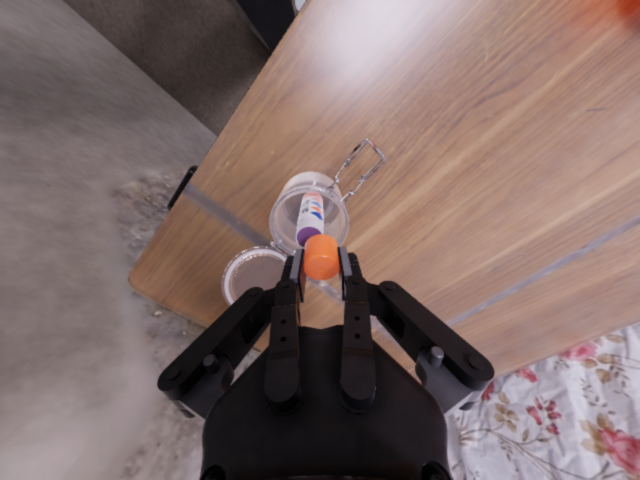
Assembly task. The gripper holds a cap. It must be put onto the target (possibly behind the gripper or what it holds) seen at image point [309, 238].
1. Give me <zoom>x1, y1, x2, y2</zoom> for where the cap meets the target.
<zoom>260, 210, 360, 310</zoom>
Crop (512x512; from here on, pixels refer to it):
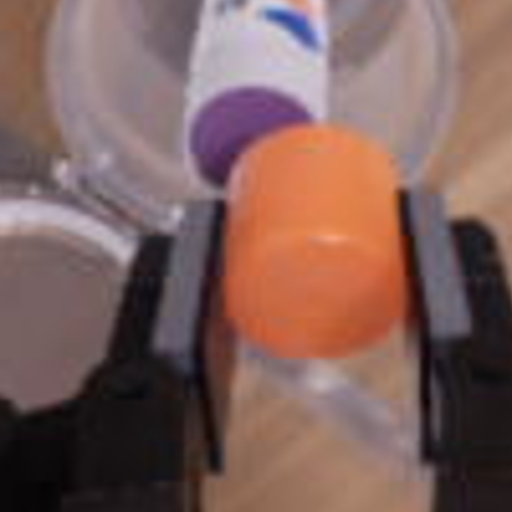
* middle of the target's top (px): (253, 146)
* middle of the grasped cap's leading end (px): (313, 190)
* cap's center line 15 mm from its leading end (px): (314, 255)
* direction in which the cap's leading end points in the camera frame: [-0.01, -0.62, 0.78]
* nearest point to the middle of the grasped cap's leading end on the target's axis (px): (250, 188)
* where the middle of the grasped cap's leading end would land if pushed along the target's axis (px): (312, 148)

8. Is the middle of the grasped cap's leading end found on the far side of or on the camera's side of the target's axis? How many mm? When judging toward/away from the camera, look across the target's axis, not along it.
0.0 mm

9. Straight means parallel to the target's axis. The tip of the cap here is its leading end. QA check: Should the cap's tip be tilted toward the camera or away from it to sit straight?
The tip should be tilted 9° away from the camera.

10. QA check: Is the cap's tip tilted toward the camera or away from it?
The tip is tilted 9° toward the camera.
